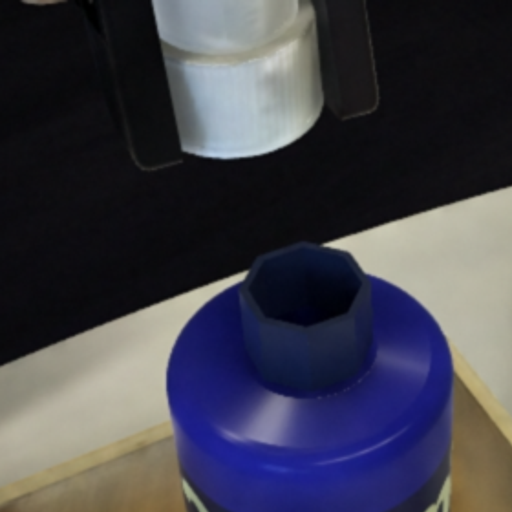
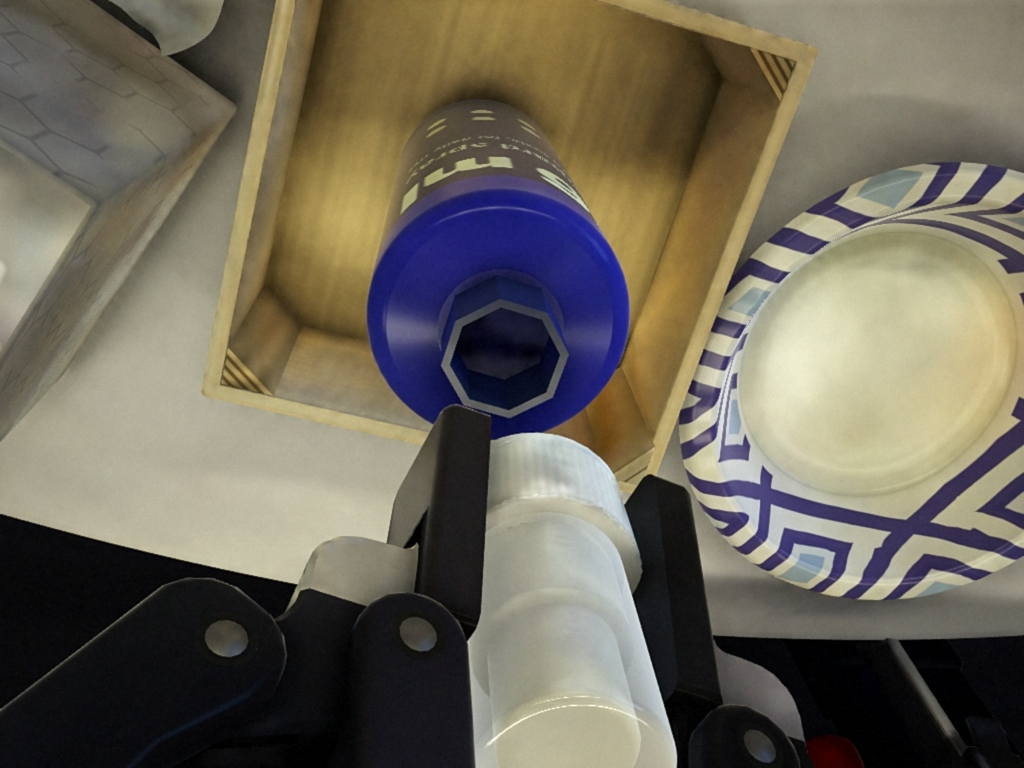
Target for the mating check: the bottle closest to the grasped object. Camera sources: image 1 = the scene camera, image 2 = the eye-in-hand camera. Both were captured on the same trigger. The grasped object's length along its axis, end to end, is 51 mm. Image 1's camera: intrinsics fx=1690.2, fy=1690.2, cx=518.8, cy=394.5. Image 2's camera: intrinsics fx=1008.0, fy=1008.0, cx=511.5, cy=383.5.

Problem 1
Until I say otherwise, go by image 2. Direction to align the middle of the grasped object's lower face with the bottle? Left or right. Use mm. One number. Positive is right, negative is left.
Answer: -0.4

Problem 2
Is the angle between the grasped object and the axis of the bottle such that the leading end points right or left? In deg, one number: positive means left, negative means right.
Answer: 1

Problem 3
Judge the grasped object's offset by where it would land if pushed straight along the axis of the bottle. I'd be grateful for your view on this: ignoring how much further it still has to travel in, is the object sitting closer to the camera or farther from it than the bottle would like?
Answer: farther

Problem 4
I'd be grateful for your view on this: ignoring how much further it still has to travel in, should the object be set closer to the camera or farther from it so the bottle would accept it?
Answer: closer

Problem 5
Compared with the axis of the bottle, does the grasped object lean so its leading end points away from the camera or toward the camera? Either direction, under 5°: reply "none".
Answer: none
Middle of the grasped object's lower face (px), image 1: (234, 101)
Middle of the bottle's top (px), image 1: (305, 285)
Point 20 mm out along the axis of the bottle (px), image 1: (299, 196)
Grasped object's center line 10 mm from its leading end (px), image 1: (228, 49)
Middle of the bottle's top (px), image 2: (504, 360)
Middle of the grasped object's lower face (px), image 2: (529, 516)
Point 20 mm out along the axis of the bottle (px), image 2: (511, 407)
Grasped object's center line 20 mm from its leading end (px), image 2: (543, 597)
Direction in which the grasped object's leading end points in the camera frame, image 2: [-0.07, -0.40, 0.91]
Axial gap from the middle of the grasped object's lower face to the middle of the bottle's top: 33.4 mm
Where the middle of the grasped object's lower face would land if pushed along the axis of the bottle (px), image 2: (515, 421)
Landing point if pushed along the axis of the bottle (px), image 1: (250, 257)
